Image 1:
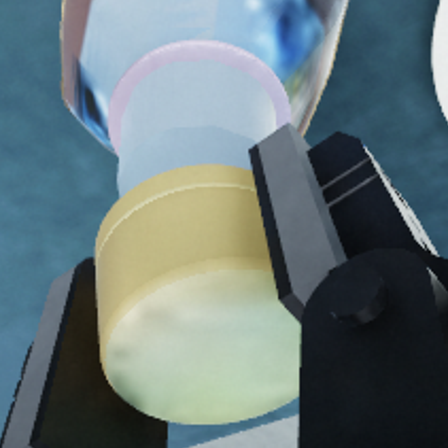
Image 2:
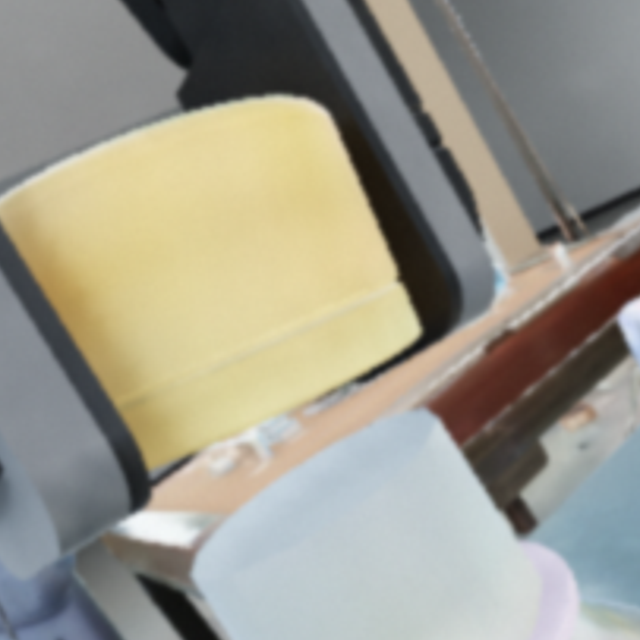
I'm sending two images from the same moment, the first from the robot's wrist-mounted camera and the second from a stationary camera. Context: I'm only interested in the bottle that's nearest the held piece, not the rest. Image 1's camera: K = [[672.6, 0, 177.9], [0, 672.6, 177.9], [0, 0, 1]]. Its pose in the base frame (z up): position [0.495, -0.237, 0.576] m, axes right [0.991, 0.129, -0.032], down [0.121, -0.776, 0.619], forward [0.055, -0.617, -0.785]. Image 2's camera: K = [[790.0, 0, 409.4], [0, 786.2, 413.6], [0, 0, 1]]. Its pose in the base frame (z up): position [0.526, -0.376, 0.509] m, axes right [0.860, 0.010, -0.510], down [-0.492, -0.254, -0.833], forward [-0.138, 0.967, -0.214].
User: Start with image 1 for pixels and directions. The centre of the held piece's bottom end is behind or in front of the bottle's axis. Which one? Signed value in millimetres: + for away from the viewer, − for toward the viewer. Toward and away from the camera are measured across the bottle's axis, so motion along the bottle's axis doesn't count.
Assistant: 2.7
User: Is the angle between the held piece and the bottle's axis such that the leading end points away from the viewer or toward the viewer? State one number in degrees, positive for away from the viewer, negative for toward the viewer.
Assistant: 2
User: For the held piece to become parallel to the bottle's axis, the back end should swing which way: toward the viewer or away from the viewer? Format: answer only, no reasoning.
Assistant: Away
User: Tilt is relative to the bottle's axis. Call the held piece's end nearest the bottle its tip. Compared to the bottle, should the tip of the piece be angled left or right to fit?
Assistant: Right.
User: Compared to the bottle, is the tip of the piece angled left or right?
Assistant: Left.
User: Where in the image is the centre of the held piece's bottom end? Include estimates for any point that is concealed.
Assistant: (200, 248)
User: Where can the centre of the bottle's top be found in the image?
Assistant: (199, 193)
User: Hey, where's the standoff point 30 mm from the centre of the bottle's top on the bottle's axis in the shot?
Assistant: (197, 343)
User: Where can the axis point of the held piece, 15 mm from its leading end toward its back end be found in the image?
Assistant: (214, 322)
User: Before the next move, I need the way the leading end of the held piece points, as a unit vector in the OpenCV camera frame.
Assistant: [-0.10, -0.59, 0.80]
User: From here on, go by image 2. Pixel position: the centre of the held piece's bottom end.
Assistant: (255, 404)
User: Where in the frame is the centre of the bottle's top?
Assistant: (313, 487)
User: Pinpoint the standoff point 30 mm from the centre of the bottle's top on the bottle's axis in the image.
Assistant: (126, 205)
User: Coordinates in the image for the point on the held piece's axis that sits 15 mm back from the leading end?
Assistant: (179, 244)
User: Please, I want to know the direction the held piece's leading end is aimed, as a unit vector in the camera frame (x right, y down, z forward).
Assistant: [0.39, 0.90, 0.18]
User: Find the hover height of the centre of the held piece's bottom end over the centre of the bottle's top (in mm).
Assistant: 9.9
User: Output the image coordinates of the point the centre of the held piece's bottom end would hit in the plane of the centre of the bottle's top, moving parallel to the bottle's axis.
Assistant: (315, 494)
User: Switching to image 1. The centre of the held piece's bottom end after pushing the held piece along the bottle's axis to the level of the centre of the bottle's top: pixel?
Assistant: (200, 206)
